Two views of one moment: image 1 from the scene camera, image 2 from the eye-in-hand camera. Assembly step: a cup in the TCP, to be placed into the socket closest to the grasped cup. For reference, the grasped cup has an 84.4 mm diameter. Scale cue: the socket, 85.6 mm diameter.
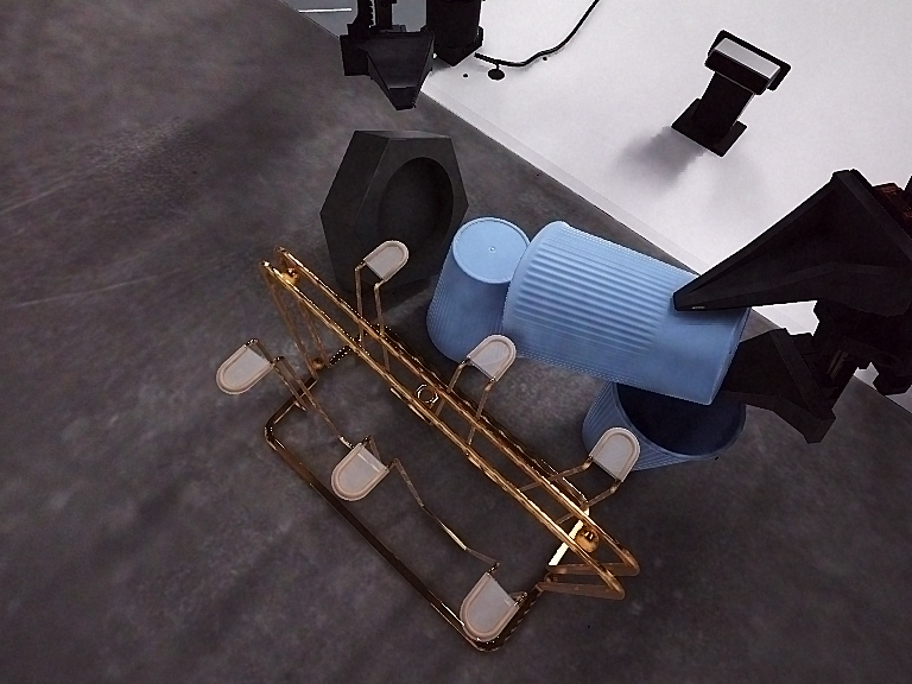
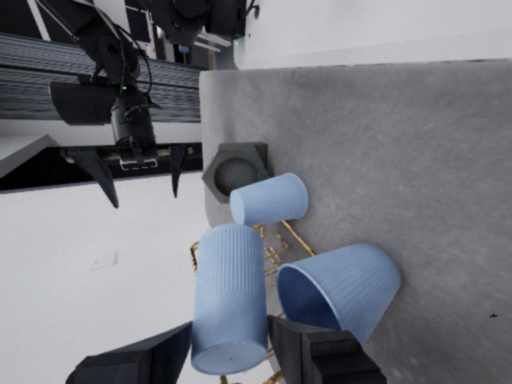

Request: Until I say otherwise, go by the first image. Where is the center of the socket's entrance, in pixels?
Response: x=417, y=214
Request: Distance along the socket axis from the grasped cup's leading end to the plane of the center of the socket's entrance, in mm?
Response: 136.1 mm
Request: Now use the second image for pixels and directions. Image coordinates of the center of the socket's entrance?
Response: x=236, y=179
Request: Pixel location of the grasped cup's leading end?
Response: x=231, y=249
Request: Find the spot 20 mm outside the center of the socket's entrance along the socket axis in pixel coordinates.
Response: x=236, y=183
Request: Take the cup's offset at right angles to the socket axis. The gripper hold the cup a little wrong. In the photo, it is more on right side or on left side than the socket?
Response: Left side
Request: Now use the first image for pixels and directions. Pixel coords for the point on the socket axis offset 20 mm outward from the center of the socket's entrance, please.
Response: x=436, y=220
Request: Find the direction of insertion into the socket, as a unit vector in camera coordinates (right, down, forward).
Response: [-0.76, -0.37, 0.54]
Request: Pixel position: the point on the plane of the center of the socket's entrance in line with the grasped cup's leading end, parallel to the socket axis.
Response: x=385, y=234
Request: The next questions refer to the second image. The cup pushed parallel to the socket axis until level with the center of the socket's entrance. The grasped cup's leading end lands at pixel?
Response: x=232, y=194
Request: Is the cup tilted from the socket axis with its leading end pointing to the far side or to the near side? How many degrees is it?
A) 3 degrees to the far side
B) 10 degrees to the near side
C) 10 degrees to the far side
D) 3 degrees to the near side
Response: A
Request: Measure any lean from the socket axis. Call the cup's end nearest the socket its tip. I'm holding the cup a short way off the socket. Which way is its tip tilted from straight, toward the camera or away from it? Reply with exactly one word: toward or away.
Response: away
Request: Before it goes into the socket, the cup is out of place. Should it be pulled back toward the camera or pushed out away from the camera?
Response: Pulled back
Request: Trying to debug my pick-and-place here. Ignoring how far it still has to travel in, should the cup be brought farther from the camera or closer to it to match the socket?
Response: Closer
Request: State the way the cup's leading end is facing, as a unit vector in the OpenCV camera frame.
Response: [-0.12, -0.46, 0.88]
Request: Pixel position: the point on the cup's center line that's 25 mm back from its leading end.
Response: x=231, y=265
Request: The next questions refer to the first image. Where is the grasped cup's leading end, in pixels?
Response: x=540, y=291
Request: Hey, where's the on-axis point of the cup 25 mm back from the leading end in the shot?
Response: x=578, y=303
